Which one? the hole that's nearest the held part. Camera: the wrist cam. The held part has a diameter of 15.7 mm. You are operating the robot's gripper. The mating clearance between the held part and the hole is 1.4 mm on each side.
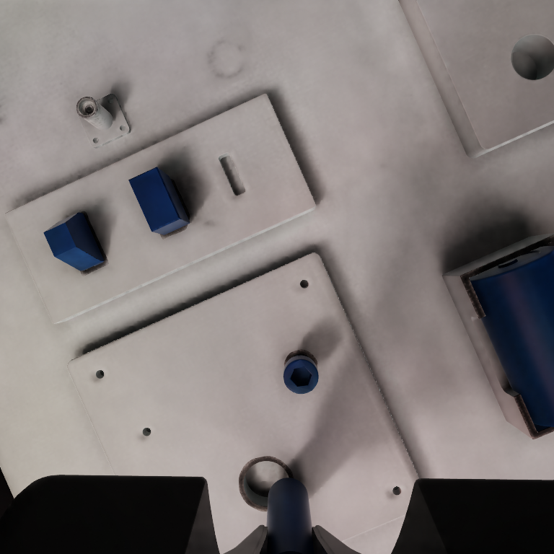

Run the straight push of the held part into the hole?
No. Shift the held part 8.7 mm to the left and 2.7 mm nearer to the camera. Then push it straight in.

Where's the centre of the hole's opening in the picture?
[266, 484]

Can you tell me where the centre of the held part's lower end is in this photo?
[288, 497]

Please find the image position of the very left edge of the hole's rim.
[243, 482]

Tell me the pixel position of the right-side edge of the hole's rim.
[290, 485]

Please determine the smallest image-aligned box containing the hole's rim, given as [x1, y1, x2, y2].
[243, 461, 289, 506]

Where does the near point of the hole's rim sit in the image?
[267, 460]

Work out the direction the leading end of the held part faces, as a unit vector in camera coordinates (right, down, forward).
[0.01, 0.01, 1.00]

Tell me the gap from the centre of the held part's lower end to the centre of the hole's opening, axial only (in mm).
4.5 mm

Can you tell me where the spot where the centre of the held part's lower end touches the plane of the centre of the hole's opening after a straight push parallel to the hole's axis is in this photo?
[288, 491]
